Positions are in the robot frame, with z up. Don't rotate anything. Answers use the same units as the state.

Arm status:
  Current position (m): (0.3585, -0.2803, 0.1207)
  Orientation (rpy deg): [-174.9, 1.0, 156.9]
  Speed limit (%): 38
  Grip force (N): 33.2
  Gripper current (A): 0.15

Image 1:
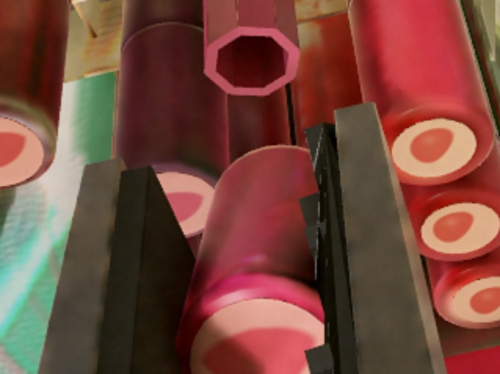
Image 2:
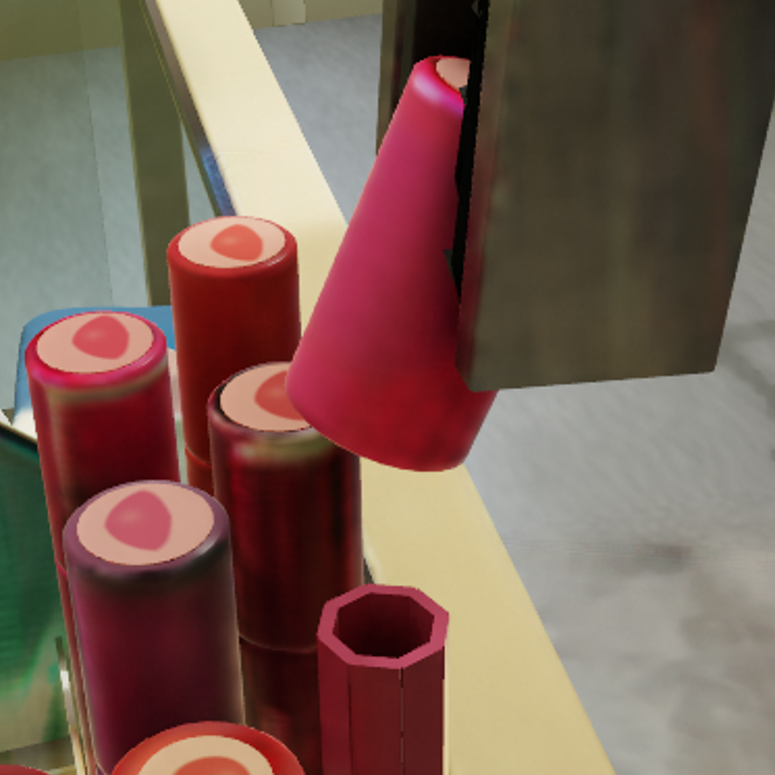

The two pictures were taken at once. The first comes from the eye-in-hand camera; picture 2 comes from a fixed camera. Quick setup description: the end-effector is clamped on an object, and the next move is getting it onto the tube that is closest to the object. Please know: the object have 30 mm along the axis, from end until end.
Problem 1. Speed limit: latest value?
38%
